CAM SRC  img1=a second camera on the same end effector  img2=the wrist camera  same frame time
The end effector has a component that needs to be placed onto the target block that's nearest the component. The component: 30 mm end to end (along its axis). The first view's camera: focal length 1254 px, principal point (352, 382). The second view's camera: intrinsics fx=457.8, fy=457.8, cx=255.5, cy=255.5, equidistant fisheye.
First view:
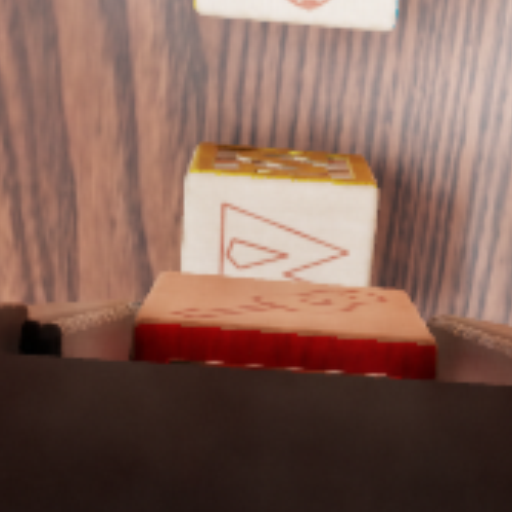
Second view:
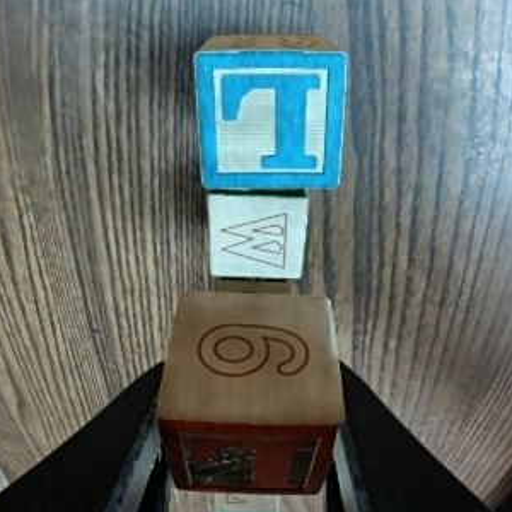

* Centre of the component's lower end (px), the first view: (275, 400)
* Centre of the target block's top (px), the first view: (277, 273)
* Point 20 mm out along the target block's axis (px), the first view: (277, 308)
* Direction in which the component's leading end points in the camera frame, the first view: [-0.06, -0.24, 0.97]
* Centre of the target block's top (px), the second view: (256, 239)
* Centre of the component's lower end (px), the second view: (252, 340)
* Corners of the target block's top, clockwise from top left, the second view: (206, 194), (309, 197), (301, 280), (209, 277)
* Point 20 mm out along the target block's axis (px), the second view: (255, 278)
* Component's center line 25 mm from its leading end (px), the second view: (249, 443)
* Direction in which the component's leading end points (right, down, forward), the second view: [0.02, -0.62, 0.78]
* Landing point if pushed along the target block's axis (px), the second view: (257, 229)
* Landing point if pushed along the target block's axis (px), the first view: (274, 296)
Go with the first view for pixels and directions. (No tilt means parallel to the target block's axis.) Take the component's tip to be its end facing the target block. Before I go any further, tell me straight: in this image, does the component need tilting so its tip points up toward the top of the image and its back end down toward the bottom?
Yes
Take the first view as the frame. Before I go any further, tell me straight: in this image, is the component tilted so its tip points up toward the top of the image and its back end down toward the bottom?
No
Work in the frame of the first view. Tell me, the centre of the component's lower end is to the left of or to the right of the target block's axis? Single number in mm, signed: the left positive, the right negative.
+0.5
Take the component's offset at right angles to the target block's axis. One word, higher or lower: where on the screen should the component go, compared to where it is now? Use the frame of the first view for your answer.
higher
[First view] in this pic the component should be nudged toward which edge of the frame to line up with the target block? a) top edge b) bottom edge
a
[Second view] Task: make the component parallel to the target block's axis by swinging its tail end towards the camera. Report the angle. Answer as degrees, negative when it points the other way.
+4.9
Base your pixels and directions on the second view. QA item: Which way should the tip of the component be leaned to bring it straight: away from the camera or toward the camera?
The tip should be leaned 4.9° away from the camera.
